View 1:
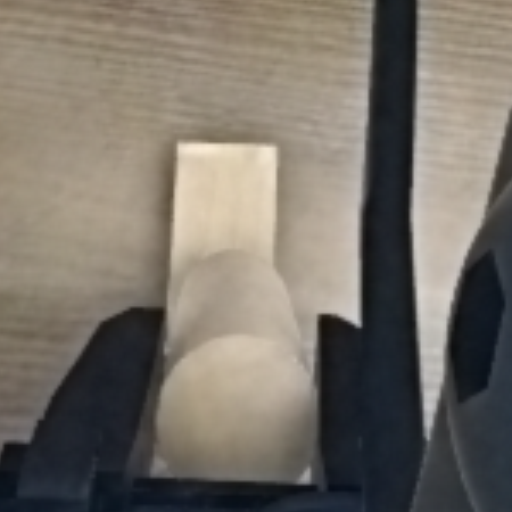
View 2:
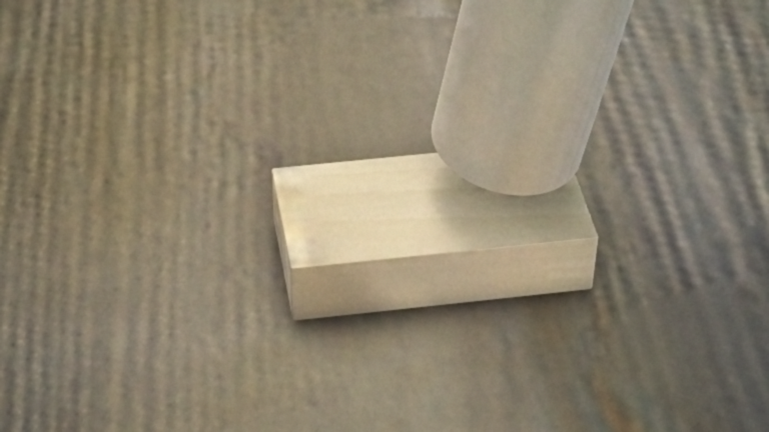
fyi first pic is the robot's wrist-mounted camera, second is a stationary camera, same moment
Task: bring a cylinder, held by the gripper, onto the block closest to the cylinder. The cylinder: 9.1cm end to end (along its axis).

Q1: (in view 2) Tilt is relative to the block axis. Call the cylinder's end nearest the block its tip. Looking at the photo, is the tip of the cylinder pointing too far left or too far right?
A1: It's pointing too far left.
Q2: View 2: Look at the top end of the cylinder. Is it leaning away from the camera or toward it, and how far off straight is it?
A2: Toward the camera, 2 degrees
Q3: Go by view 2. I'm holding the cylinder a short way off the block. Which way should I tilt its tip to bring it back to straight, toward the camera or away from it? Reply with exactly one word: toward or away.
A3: toward
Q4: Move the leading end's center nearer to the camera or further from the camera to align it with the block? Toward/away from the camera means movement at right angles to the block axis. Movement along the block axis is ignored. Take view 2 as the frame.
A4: Nearer
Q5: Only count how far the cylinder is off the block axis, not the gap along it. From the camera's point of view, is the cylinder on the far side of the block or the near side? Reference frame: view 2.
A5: The far side
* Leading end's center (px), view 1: [233, 304]
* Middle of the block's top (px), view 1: [223, 247]
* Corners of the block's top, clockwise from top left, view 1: [177, 140], [278, 145], [271, 359], [165, 356]
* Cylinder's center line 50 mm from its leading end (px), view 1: [234, 356]
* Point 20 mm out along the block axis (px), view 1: [228, 249]
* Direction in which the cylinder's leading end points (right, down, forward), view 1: [-0.03, 0.07, 1.00]
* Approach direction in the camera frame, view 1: [-0.10, 0.20, 0.97]
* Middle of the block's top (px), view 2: [432, 201]
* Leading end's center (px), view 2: [506, 141]
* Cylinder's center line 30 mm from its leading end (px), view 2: [540, 22]
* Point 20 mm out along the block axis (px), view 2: [435, 122]
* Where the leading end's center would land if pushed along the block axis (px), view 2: [503, 185]
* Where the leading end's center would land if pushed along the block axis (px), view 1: [230, 301]
